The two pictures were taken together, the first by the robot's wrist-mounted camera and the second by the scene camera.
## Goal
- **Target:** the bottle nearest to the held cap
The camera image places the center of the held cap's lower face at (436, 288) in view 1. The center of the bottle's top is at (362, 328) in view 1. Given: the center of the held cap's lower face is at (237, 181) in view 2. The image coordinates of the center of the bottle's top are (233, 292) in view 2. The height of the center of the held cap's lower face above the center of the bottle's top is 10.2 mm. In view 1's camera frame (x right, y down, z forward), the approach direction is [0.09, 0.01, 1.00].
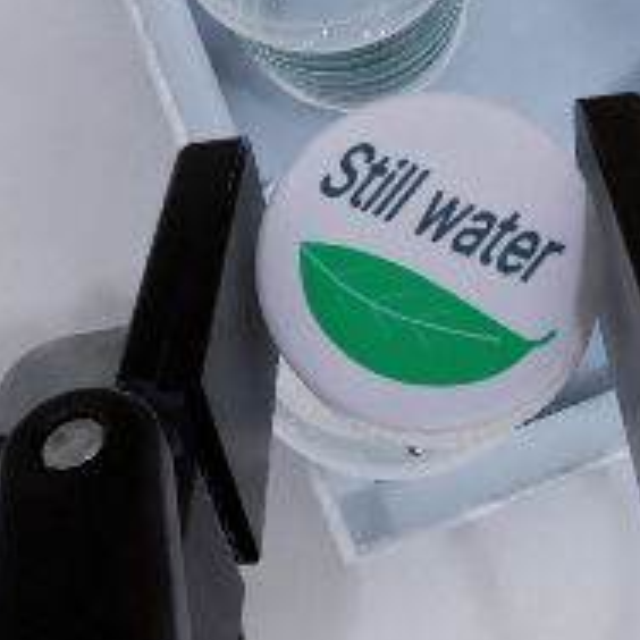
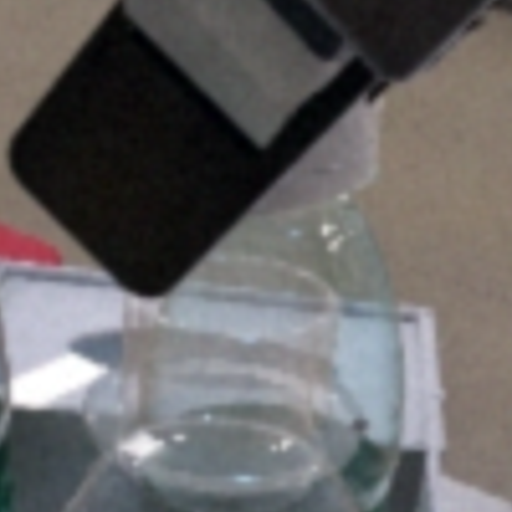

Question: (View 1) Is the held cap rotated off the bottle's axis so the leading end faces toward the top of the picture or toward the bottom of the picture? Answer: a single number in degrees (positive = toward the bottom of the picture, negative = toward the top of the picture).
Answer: 12
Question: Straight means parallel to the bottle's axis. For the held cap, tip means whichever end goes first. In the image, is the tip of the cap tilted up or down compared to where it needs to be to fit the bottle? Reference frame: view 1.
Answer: down
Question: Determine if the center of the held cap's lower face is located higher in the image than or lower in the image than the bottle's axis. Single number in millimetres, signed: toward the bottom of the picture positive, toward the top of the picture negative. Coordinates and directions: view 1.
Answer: -4.7
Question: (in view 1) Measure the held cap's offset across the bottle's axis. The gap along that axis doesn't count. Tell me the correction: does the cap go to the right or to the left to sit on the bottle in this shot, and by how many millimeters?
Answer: To the left, 8.4 millimeters
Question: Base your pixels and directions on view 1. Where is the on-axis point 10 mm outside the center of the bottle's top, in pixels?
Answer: (354, 334)
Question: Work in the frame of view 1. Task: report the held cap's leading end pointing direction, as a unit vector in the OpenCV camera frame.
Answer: [0.13, 0.22, 0.97]
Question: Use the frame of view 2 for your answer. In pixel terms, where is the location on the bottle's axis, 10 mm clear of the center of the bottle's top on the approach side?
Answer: (240, 209)
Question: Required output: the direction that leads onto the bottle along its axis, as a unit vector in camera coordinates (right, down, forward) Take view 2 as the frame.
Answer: [-0.10, 0.85, 0.52]
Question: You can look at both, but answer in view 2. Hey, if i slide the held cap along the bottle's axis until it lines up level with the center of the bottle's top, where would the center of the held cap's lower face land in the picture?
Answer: (231, 261)
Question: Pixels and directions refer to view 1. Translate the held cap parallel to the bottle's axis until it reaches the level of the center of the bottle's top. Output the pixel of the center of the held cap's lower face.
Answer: (437, 286)
